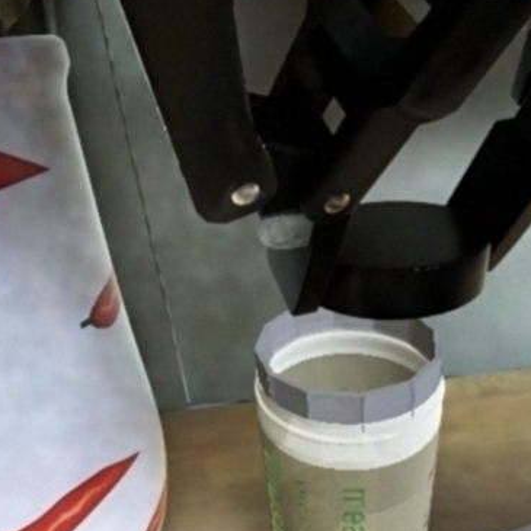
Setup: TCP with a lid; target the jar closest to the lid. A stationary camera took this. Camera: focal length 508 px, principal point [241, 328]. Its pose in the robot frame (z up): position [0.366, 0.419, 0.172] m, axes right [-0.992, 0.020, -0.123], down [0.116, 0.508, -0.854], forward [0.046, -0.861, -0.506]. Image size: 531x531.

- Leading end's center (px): [386, 274]
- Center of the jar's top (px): [345, 339]
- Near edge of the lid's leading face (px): [389, 321]
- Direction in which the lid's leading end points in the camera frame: [0.10, 0.85, 0.52]
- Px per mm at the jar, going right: 4.2
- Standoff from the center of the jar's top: 4.1 mm
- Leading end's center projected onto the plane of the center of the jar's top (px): [385, 287]
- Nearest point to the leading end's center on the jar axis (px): [345, 325]
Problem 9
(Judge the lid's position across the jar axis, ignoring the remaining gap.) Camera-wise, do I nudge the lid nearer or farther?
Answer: nearer
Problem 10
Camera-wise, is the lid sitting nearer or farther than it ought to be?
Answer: farther
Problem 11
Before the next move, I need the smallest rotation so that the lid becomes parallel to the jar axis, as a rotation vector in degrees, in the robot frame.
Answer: [1, 1, 0]
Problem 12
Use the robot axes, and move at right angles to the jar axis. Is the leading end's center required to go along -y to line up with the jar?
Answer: No
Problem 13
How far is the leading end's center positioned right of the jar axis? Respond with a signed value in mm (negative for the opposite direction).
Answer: 10.2
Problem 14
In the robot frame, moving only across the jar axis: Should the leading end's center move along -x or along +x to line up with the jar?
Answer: +x
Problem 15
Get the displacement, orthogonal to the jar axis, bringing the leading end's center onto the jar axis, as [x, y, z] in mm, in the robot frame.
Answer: [16.2, 24.3, 0.0]
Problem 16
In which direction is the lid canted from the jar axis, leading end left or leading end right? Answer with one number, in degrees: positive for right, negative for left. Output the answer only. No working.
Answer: -1
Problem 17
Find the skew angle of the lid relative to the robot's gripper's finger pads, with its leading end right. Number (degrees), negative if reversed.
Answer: 1
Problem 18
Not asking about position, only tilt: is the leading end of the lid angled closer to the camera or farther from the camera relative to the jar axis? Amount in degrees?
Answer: 0 deg
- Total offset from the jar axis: 29.2 mm
